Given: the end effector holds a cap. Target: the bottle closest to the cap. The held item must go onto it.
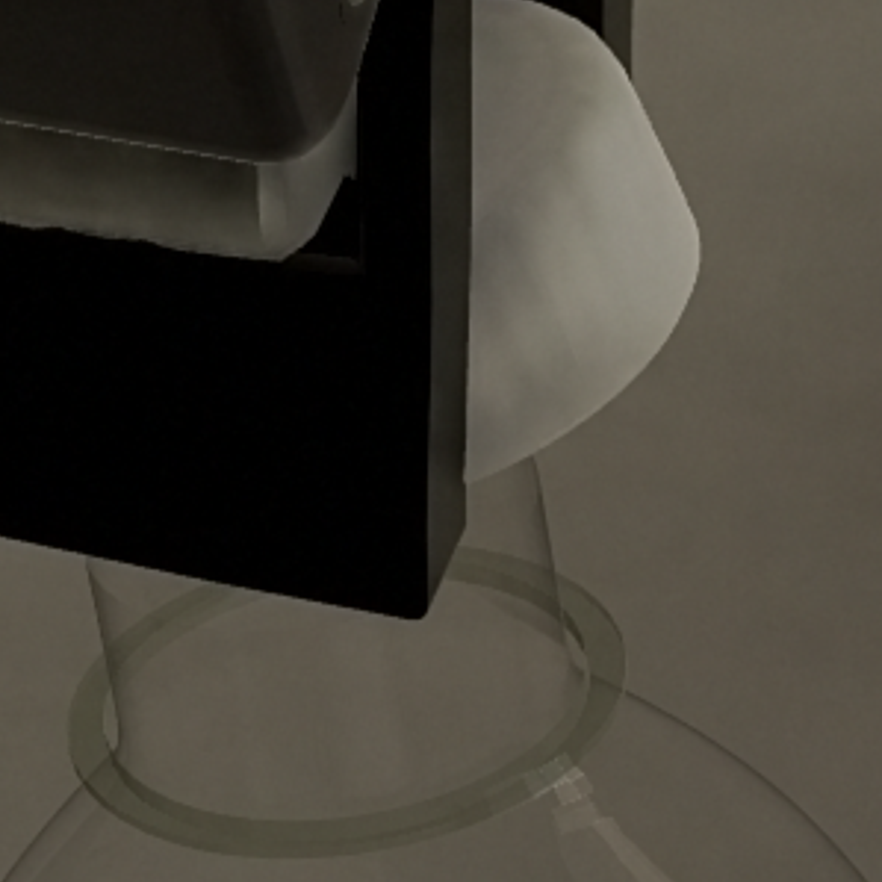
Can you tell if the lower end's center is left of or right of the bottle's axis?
Right

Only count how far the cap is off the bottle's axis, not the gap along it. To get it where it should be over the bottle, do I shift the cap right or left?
left

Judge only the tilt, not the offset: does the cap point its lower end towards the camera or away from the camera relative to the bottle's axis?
Away

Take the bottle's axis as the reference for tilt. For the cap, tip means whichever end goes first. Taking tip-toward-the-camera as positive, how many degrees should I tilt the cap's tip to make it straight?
3.0 degrees

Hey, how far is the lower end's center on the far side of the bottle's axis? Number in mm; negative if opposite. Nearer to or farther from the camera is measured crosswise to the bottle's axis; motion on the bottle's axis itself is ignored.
3.7

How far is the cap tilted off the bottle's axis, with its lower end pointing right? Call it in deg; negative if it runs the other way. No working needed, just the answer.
12.6

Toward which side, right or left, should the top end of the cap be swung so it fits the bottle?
right
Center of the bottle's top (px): (309, 508)
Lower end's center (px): (422, 341)
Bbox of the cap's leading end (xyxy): [152, 168, 703, 526]
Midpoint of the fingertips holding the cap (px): (312, 339)
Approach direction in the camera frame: [0.22, 0.88, 0.42]
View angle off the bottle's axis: 60.5°
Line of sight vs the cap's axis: 59.8°
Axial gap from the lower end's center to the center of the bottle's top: 6.0 mm
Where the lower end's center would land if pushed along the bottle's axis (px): (441, 448)
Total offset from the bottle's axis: 7.8 mm
